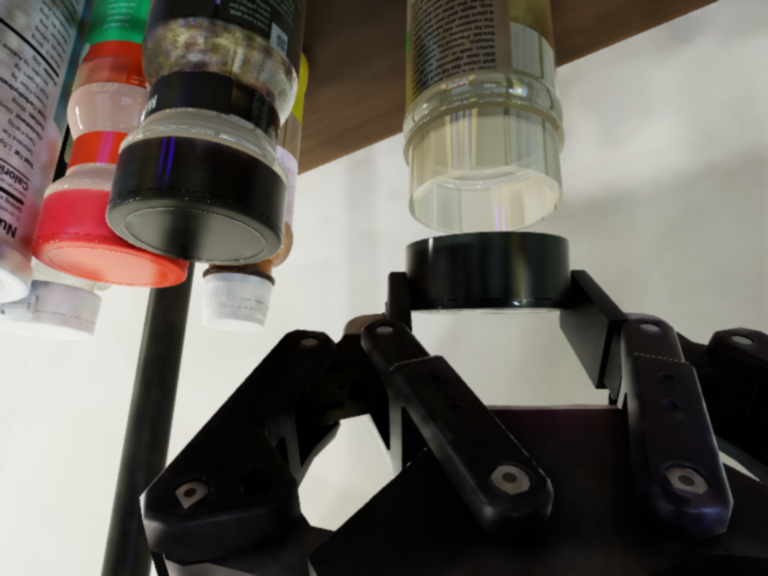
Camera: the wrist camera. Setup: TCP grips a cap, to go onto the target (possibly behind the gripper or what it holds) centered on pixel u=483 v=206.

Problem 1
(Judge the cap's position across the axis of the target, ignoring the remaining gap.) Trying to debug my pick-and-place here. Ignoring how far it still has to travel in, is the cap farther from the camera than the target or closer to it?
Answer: Farther
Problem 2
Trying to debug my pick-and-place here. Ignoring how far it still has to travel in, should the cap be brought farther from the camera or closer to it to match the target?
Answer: Closer
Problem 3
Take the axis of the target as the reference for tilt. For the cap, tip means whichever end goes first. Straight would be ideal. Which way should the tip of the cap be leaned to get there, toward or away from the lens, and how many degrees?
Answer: Away from the lens, 13°
